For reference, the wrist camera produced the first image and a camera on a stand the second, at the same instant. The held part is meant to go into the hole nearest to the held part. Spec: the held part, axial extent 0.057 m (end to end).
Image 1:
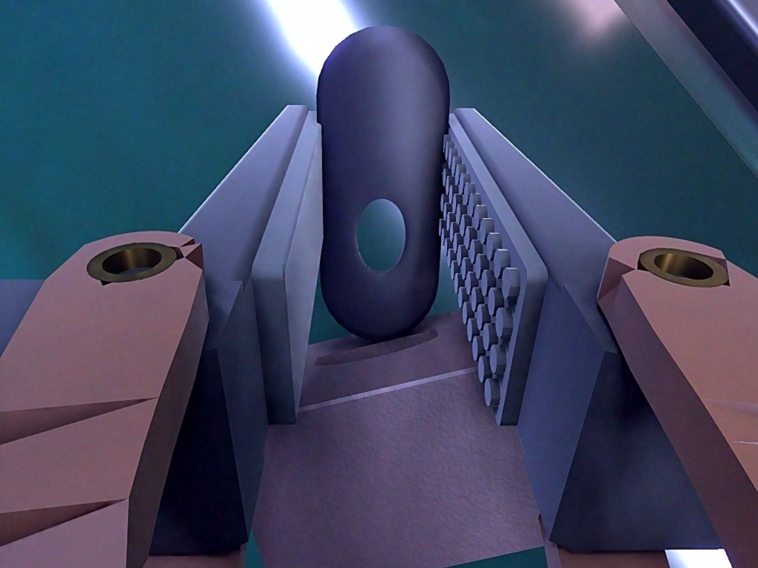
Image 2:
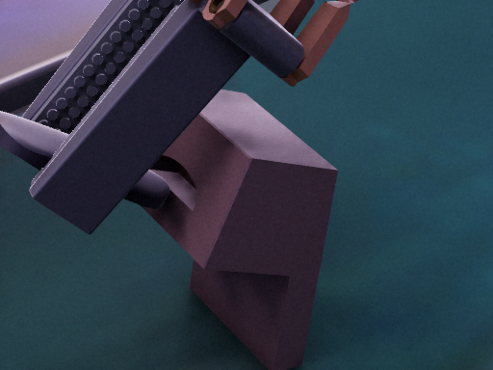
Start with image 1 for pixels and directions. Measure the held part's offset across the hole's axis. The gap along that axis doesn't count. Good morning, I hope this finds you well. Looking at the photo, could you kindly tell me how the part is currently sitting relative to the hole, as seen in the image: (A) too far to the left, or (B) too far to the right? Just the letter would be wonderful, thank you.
B
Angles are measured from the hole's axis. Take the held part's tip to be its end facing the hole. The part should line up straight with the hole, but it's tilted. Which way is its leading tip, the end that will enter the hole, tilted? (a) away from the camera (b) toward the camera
a
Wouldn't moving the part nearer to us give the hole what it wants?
Yes
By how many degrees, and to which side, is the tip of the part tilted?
14° to the left
